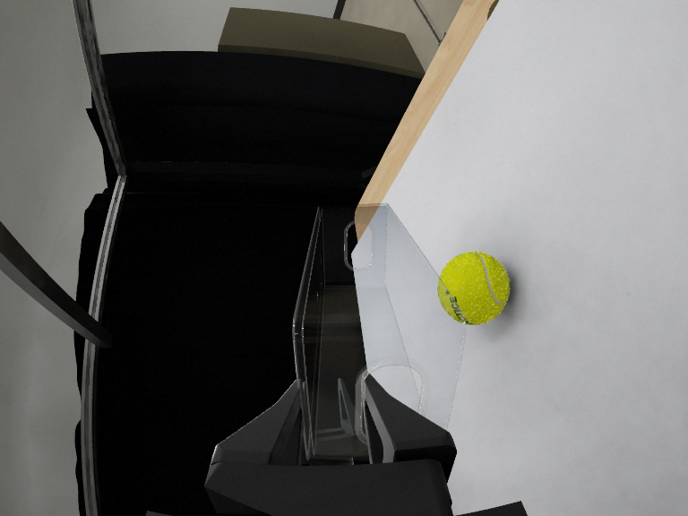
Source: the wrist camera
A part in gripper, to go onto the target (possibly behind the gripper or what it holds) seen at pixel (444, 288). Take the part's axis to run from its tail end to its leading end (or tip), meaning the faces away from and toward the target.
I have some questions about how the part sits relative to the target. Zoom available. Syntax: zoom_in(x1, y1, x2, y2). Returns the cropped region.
zoom_in(278, 106, 688, 516)
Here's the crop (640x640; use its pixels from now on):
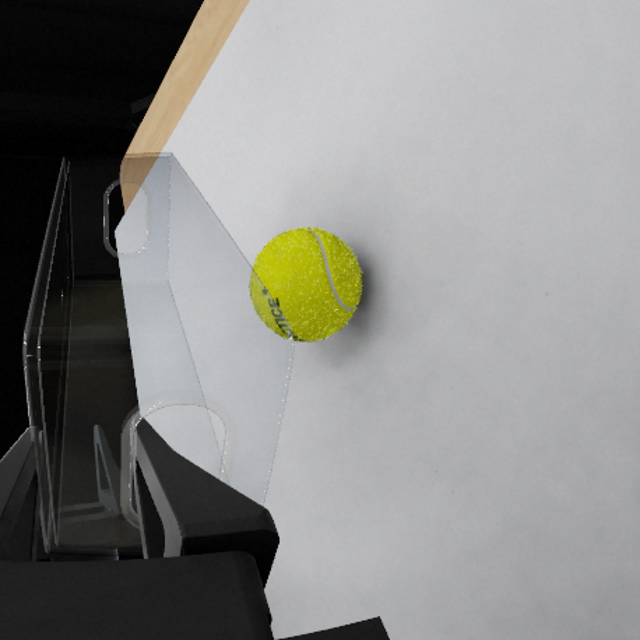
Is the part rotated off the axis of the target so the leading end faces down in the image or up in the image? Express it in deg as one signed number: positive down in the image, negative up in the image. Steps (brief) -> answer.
Leading end at (202, 294)
50 mm back along its center line: (102, 297)
If it were straight, that would be at (107, 296)
The difference has a component of 0.8 px down in the image
At about 2.07 px/mm, that's 0.8 / 2.07 = 0.4 mm
Its tail end leans asin(0.4 / 50) = 0° that way
Answer: 0
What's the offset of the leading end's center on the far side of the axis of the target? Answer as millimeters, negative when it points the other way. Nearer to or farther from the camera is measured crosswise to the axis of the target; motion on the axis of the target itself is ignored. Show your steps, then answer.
Leading end at (202, 294), target at (259, 285)
Gap along the axis ≈ 41.1 mm
Pushed straight on, it lands at (270, 292)
Its miss has a component of 10.4 px closer to the camera
Scale that way ≈ 0.99 px/mm
Offset = 10.4 / 0.99 = 10.5 mm
Answer: -10.5
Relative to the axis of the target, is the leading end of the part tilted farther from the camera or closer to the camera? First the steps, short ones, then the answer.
If it were straight, the part would be seen about 63° from end-on
It's seen about 79° from end-on
Its tail end leans 79 - 63 = 16° farther from the camera, so its leading end points closer to the camera
Answer: Closer
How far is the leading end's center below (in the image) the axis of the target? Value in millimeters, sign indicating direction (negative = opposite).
3.6
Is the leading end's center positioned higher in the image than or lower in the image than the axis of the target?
Lower
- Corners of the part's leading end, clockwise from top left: (170, 149), (298, 334), (250, 562), (167, 279)
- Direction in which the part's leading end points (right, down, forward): [1.00, -0.02, 0.02]
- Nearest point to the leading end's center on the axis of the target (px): (193, 287)
